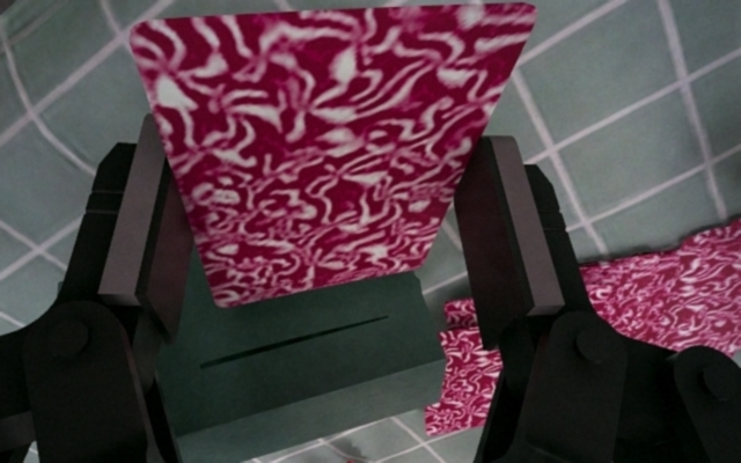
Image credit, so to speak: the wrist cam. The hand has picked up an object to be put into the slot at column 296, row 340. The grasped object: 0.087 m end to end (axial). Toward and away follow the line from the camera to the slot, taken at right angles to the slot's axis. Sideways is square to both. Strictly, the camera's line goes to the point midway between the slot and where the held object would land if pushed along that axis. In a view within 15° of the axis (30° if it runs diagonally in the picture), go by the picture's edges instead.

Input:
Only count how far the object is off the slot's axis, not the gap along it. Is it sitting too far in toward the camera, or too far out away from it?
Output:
Too far out away from it
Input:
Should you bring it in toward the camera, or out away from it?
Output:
In toward the camera
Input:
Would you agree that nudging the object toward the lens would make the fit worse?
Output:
No
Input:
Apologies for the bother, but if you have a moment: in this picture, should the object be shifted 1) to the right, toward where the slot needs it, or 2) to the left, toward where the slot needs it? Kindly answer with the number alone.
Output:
2
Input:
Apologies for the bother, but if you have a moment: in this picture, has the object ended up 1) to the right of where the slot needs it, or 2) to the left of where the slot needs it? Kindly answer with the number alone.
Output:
1
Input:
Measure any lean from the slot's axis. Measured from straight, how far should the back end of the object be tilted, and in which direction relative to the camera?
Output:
7°, away from the camera
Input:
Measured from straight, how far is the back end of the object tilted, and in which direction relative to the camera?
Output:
7°, toward the camera
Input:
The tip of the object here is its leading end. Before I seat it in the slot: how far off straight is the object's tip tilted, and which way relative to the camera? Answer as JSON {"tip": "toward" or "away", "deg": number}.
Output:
{"tip": "away", "deg": 7}
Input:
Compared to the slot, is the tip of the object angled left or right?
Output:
Left.
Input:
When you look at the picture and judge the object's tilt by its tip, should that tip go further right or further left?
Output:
The tip should go further right.
